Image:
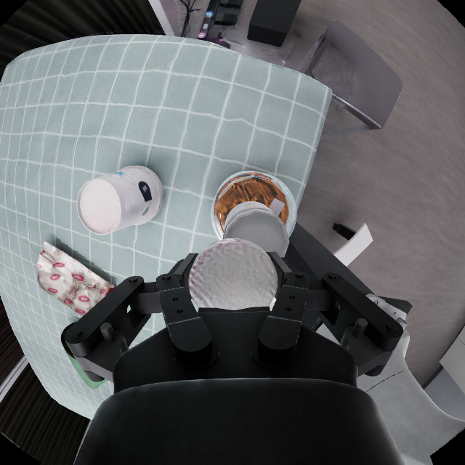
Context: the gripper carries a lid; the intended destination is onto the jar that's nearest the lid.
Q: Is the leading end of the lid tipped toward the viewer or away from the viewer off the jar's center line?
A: Away

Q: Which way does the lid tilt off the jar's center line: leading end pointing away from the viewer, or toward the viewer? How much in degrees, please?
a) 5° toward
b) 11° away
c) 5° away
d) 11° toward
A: c

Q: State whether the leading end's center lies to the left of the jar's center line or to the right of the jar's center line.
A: Left

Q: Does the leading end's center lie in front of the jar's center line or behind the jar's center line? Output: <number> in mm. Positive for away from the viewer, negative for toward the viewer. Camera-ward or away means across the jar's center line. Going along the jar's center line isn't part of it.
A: 11.5
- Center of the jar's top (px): (256,243)
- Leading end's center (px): (233,278)
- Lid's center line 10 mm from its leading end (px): (233,285)
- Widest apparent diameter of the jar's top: 66 px
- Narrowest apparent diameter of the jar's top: 60 px
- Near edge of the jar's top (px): (251,211)
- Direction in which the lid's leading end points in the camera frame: [-0.01, -0.22, 0.97]
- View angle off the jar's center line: 22°
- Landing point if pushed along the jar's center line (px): (232,262)
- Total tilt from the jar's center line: 5°
